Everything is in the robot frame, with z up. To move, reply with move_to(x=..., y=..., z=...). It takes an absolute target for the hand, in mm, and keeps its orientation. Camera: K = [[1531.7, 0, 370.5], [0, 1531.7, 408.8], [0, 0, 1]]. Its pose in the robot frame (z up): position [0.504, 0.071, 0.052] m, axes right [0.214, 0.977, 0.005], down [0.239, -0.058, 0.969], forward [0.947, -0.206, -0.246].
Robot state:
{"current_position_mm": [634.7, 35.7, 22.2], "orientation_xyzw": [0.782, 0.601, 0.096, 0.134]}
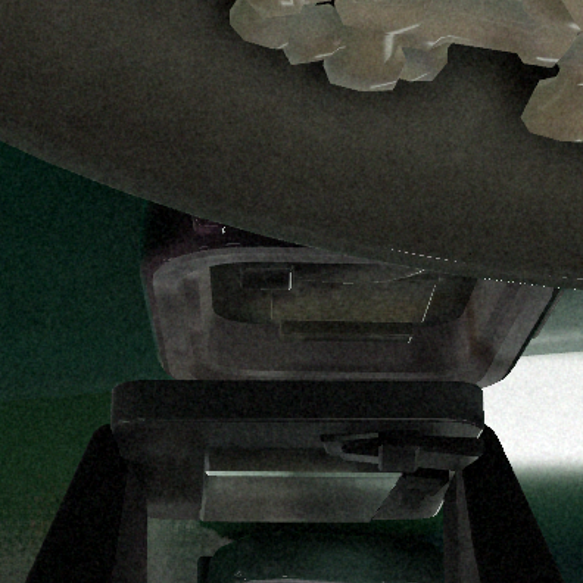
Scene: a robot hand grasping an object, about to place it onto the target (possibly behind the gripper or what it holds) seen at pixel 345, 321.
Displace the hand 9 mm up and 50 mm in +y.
move_to(x=634.7, y=85.7, z=31.2)
